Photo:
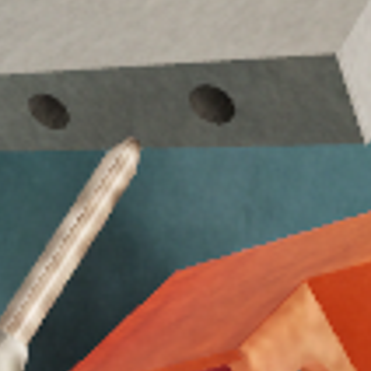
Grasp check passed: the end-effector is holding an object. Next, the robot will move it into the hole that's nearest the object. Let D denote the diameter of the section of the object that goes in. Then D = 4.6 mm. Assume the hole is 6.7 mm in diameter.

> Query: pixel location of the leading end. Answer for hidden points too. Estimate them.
(133, 142)
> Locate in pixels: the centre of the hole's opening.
(212, 104)
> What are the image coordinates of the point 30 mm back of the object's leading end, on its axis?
(22, 317)
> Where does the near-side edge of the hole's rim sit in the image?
(222, 89)
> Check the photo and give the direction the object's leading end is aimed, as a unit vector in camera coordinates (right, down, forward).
[0.51, -0.81, 0.30]
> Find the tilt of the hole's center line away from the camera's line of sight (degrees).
48 degrees
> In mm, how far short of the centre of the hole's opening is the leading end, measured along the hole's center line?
9.4 mm
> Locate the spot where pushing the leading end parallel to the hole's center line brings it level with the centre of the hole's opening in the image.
(164, 96)
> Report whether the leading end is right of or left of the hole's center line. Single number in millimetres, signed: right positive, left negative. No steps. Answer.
-6.1
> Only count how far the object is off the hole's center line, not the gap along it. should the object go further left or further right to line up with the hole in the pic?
further right
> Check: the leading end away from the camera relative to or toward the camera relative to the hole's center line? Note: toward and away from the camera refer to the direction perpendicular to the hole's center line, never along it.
away
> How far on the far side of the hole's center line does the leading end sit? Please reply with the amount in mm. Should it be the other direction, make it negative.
+3.6
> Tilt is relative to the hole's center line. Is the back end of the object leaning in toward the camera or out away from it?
away
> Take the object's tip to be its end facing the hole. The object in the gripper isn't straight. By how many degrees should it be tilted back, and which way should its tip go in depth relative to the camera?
7°, tip away from the camera
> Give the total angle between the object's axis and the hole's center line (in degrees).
7 degrees
